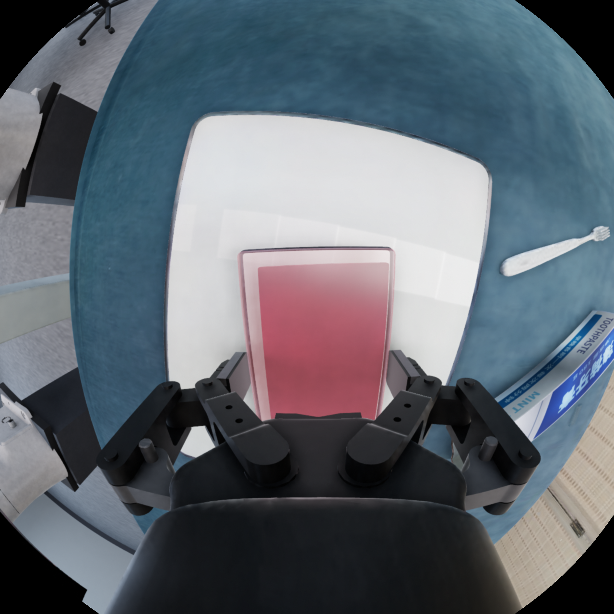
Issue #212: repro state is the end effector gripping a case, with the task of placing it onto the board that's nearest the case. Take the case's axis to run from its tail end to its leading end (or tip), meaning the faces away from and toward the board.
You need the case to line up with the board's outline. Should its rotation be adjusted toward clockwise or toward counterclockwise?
It should be adjusted toward clockwise.
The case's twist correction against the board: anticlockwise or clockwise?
The twist correction is clockwise.
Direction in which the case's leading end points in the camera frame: [0.03, -0.25, 0.97]
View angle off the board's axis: 18.3°
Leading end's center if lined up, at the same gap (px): (314, 343)
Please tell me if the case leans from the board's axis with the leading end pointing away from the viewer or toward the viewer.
Toward
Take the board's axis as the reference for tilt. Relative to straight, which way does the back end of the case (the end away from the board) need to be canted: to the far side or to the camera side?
Camera side
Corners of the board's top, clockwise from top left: (195, 110), (493, 164), (399, 488), (174, 453)
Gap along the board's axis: 16.3 mm
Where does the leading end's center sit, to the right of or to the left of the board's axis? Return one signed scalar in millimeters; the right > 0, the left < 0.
2.6
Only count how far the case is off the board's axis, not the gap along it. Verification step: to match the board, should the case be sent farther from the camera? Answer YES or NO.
NO
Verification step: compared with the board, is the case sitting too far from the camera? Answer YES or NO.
YES
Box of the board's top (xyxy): [174, 110, 493, 488]
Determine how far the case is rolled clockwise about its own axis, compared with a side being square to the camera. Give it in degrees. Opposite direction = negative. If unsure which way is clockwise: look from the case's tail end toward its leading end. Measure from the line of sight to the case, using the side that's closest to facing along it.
0.7
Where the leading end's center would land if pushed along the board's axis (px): (318, 352)
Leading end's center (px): (318, 362)
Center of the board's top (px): (314, 335)
